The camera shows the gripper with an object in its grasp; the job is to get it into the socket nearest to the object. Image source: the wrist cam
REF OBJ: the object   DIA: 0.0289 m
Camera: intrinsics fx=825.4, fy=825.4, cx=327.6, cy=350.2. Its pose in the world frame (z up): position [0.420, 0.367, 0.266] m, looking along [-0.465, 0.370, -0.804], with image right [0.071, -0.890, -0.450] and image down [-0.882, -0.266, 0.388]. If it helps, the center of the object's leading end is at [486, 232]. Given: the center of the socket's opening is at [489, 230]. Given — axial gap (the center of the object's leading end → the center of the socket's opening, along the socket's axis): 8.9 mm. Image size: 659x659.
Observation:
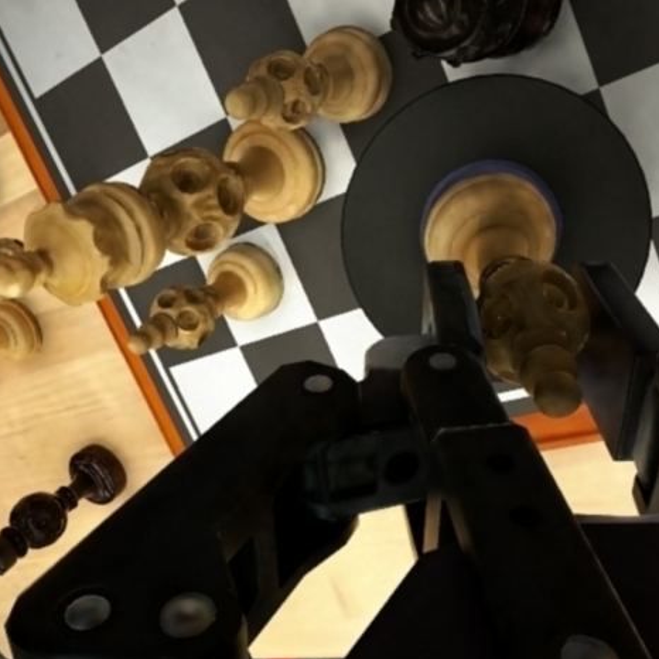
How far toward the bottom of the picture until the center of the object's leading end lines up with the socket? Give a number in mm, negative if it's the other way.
-0.6

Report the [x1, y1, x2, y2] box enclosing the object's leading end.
[424, 171, 550, 288]

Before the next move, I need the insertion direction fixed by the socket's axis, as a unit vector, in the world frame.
[-0.34, 0.18, -0.92]

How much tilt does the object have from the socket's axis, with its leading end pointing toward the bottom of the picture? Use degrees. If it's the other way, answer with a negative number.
-25

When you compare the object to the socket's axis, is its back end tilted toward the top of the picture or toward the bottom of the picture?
down

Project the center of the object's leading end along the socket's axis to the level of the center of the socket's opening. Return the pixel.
[488, 233]

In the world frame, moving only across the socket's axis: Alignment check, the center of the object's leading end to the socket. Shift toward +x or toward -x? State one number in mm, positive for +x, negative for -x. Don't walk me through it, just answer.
+0.6

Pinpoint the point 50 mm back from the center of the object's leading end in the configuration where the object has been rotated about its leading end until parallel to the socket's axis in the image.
[474, 220]

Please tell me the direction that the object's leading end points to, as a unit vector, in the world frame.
[0.06, 0.45, -0.89]

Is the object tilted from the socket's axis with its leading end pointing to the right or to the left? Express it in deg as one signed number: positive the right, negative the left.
-12

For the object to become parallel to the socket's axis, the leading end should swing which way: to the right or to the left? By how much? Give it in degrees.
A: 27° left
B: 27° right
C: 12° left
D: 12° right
D

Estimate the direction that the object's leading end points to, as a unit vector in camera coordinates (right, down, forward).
[0.00, -0.52, 0.86]
